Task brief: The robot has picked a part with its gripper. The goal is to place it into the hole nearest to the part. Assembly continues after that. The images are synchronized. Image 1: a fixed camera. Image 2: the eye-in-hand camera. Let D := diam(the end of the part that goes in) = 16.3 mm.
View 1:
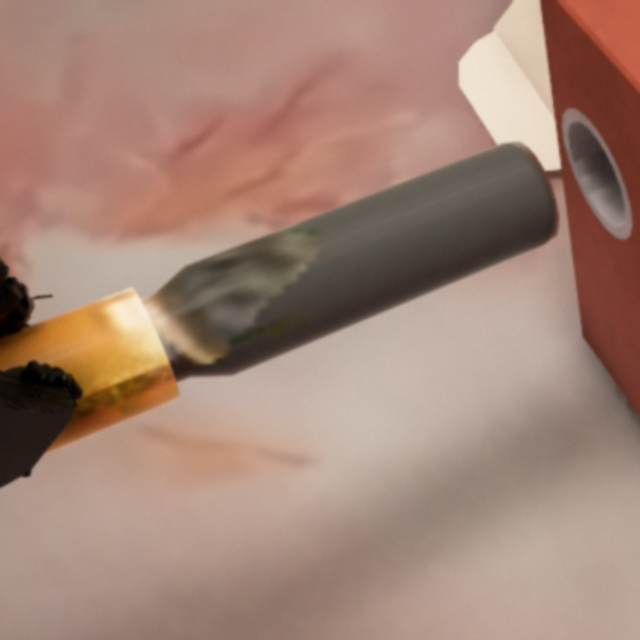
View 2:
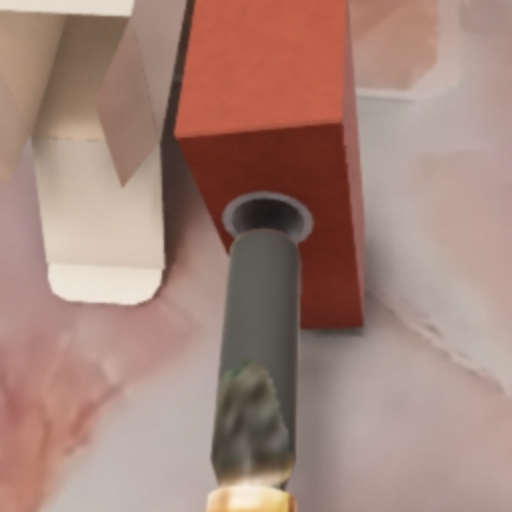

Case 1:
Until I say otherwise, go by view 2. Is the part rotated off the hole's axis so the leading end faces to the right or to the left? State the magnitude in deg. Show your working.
Leading end at (265, 252)
50 mm back along its center line: (253, 454)
If it were straight, that would be at (247, 463)
The difference has a component of 4.6 px to the right
At about 5.13 px/mm, that's 4.6 / 5.13 = 0.9 mm
Its back end leans asin(0.9 / 50) = 1° that way, so its leading end points to the left
Answer: left, 1°

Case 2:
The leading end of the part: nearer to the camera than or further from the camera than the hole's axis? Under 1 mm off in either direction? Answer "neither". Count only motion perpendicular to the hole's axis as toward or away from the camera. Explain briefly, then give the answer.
View 2: leading end at (265, 252), hole at (267, 222)
View 1: leading end at (532, 190), hole at (596, 174)
Let g be the gap along the axis, d the offset away from view 2's camera, and s the offset to the right in view 2
s ≈ 0.0 mm
In view 2 it looks 6.7 mm out along the axis: 0.8 g + 0.6 d = 6.7
In view 1 it looks -1.7 mm across the axis (down is positive): 0.47 d + 0.88 s = -1.7
Solving: g = 11.1 mm, d = -3.6 mm
Answer: nearer

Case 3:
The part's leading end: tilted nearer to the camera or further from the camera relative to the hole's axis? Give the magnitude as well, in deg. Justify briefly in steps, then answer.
If it were straight, the part would be seen about 56° from end-on
It's seen about 49° from end-on
Its back end leans 56 - 49 = 7° nearer to the camera, so its leading end points further from the camera
Answer: further, 7°
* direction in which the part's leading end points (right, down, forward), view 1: [0.87, -0.38, 0.32]
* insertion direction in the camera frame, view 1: [0.88, -0.42, 0.21]
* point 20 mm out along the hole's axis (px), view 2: (261, 294)
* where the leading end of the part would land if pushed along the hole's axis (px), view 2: (268, 213)
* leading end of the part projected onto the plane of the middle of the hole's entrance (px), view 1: (597, 161)

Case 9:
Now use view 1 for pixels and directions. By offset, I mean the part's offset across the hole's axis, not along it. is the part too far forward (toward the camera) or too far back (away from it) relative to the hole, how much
too far forward, 3.2 mm

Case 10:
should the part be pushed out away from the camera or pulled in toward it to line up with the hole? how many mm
pushed out away from the camera, 3.2 mm
